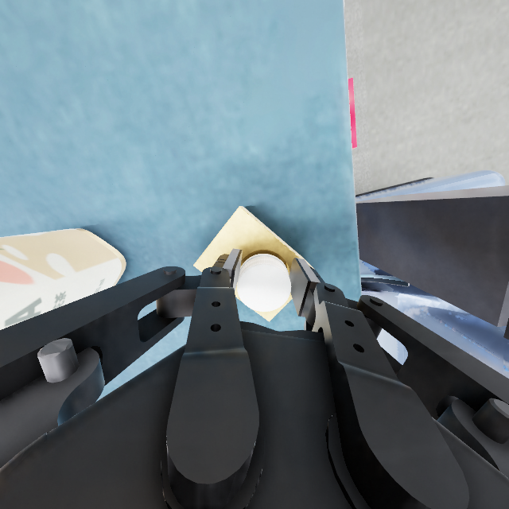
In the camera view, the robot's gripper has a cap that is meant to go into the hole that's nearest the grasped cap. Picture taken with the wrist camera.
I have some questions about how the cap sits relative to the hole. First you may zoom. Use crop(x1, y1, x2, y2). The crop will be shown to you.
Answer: crop(210, 210, 320, 320)
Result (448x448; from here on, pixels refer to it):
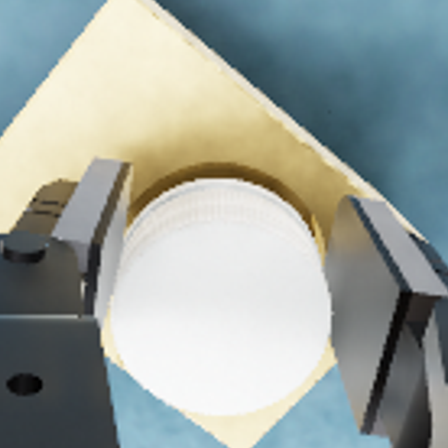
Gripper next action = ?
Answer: It's lined up and straight, so slide it straight in.
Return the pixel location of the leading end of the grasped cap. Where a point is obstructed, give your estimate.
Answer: (218, 274)
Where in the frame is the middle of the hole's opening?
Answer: (217, 266)
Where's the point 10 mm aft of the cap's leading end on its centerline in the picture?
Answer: (219, 298)
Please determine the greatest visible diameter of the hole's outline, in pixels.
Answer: 215
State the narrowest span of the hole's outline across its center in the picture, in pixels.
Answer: 199
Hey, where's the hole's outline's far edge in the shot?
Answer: (228, 362)
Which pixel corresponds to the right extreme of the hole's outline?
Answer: (325, 255)
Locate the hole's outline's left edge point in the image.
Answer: (111, 277)
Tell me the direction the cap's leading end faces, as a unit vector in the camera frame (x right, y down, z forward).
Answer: [0.02, -0.29, 0.96]
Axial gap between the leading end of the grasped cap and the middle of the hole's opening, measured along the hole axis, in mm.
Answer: 3.4 mm
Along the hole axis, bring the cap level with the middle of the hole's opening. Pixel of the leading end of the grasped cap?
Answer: (217, 267)
